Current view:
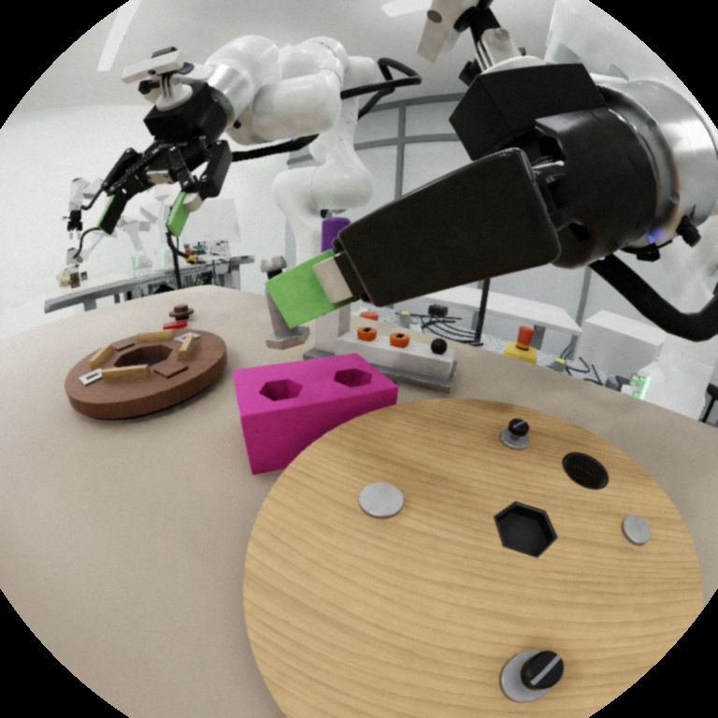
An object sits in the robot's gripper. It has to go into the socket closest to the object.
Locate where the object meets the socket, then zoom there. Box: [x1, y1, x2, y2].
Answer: [140, 240, 390, 490]
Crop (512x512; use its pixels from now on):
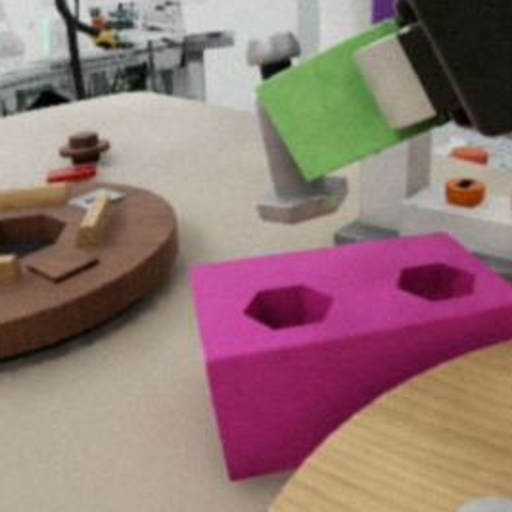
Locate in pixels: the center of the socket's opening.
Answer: [289, 305]
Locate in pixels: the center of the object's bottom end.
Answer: [305, 209]
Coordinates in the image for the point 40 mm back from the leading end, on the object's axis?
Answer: [269, 35]
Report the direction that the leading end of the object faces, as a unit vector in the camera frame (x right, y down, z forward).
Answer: [0.14, 0.91, 0.39]
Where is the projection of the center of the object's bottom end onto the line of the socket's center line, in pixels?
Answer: [283, 213]
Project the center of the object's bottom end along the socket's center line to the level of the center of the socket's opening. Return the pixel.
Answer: [309, 299]
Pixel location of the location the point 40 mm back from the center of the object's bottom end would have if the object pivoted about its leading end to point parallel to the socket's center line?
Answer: [304, 31]
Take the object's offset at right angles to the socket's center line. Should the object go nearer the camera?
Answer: Yes
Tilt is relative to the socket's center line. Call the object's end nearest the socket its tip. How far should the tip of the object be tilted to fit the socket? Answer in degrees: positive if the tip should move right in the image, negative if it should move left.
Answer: -10.6°
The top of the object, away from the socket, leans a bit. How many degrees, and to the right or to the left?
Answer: 10.6° to the left
